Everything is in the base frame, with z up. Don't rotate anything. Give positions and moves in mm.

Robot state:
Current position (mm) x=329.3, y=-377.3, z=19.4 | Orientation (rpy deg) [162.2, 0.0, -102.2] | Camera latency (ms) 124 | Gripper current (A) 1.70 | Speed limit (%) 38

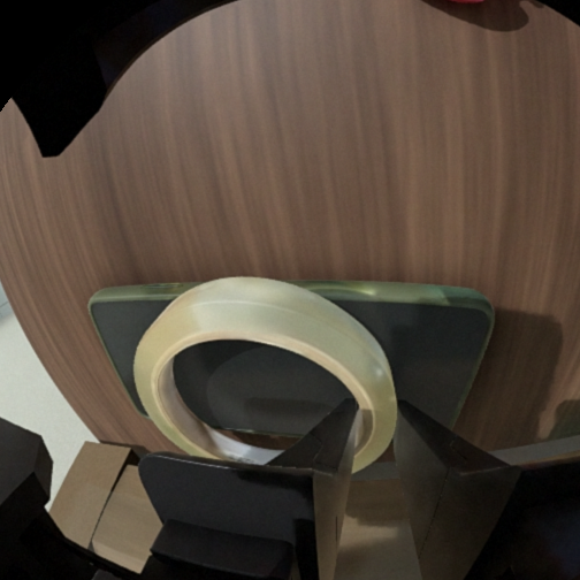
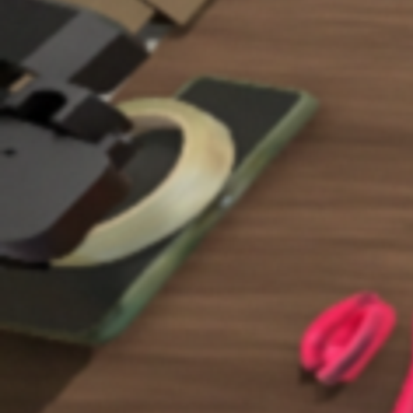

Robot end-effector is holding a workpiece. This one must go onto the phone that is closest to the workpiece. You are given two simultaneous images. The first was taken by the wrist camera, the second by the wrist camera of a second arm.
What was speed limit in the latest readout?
38%
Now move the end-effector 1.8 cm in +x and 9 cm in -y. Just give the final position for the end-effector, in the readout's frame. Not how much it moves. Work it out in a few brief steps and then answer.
Now at x=329.3, y=-377.3, z=19.4
Move by x=18.0, y=-90.0, z=0.0
x: 329.3 + 18.0 = 347.3
y: -377.3 - 90.0 = -467.3
z: 19.4 + 0.0 = 19.4
Final answer: x=347.3, y=-467.3, z=19.4
